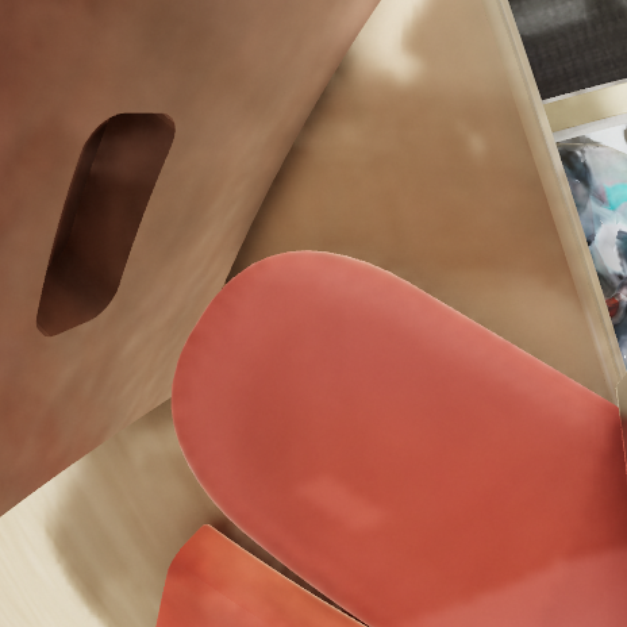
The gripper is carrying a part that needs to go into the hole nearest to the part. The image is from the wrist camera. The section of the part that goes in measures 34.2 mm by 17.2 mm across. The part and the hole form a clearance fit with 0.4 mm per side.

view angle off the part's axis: 70°
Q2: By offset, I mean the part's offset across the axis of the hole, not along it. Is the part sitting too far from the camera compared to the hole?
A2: No
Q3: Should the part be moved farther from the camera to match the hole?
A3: Yes
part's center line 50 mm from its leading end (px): (550,550)
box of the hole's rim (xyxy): [37, 112, 175, 336]
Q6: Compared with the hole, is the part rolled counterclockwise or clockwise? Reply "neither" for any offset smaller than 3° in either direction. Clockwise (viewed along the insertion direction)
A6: clockwise
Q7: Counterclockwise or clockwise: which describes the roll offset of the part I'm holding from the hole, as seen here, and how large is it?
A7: Clockwise, 26°.
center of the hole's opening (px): (100,228)
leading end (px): (216,324)
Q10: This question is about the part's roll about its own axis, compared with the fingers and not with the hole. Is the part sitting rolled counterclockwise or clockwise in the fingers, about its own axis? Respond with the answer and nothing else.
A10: clockwise
